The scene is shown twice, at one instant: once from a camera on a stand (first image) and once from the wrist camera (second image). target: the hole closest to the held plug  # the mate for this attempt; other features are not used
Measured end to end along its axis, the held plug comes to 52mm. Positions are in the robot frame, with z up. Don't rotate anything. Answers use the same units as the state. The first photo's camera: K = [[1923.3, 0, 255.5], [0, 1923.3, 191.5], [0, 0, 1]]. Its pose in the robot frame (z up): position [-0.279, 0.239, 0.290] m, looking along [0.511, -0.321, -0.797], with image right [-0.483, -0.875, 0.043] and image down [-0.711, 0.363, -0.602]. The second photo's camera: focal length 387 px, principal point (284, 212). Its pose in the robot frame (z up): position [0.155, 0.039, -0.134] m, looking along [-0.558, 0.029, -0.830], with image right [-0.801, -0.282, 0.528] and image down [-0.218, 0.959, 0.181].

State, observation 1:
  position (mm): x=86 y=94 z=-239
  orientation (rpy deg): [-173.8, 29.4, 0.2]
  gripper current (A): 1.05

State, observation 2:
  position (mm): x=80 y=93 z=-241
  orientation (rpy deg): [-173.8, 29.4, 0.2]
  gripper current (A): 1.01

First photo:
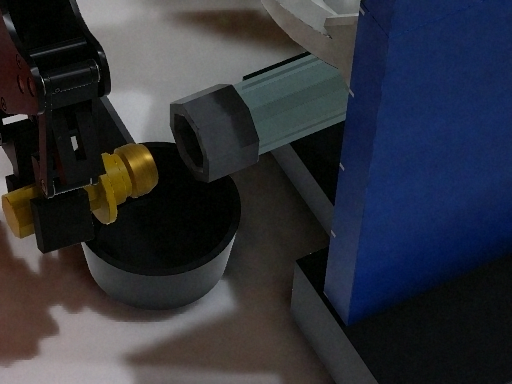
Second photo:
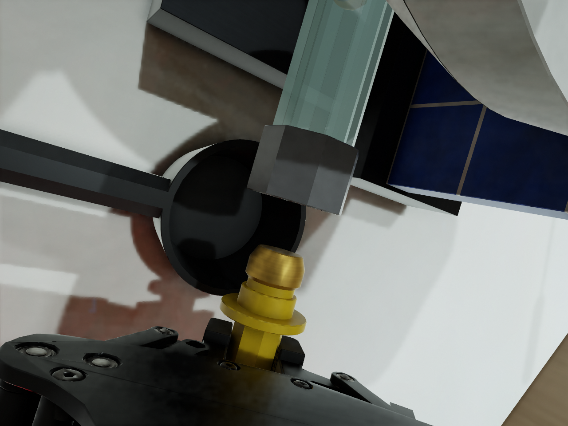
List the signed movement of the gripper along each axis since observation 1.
x=-6 y=-1 z=-2
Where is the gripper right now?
x=80 y=93 z=-241
